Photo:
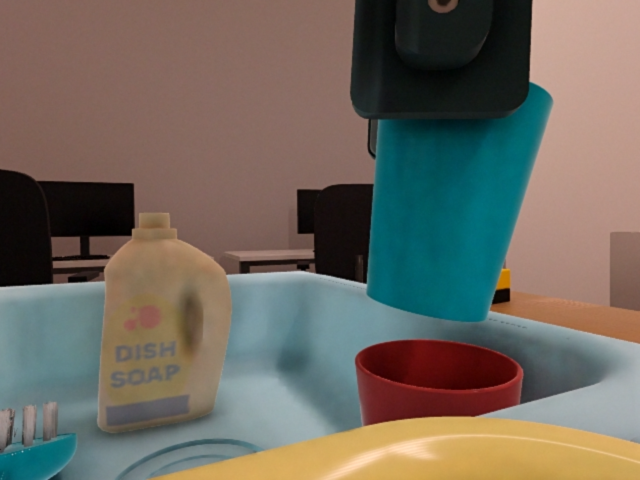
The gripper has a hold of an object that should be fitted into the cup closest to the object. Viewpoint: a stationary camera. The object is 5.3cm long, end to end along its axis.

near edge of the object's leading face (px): (423,315)
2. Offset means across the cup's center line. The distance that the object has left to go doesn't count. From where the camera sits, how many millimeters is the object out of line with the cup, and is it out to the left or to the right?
2.5 mm, to the left
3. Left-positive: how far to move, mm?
-2.5 mm
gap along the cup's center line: 14.6 mm
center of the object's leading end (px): (424,304)
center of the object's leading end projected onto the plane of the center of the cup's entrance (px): (424,359)
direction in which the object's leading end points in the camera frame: [-0.16, 0.98, 0.05]
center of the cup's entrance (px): (434,360)
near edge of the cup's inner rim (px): (435,388)
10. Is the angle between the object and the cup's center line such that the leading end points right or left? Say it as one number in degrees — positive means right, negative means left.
-10
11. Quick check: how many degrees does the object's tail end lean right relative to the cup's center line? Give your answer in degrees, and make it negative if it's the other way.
10
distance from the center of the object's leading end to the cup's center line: 2.5 mm
